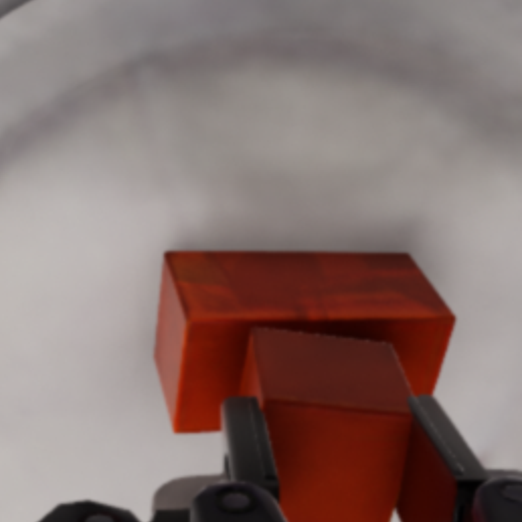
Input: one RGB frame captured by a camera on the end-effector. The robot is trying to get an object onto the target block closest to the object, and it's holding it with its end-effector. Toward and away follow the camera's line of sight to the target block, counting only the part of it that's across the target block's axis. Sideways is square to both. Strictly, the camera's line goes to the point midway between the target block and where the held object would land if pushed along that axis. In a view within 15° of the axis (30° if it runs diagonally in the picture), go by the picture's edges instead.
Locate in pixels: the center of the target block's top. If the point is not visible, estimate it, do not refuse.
(317, 376)
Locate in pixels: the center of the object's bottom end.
(309, 395)
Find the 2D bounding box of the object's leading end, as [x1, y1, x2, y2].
[228, 325, 392, 458]
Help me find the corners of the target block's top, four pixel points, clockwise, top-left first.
(186, 320), (459, 316), (425, 423), (172, 436)
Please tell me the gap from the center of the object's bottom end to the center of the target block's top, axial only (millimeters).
4.9 mm
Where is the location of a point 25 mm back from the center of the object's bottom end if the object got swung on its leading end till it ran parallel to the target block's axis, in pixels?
(346, 478)
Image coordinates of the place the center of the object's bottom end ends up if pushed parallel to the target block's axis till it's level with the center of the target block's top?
(302, 380)
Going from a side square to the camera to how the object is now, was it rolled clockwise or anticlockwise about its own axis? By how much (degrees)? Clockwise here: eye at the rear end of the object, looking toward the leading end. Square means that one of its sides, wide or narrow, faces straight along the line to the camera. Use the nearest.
clockwise, 23°
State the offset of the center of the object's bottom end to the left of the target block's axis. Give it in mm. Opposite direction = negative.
3.2
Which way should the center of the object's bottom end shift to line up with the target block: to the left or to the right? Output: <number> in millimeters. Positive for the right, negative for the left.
3.2
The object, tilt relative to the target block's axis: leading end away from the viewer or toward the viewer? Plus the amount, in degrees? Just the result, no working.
away, 11°
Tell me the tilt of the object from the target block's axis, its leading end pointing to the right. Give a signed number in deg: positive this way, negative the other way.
6
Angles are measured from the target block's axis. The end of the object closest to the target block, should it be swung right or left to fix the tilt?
It should be swung left.
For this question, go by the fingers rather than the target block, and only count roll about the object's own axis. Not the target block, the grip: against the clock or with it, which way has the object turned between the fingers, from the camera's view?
with
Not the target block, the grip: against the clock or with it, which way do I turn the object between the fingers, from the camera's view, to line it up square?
against
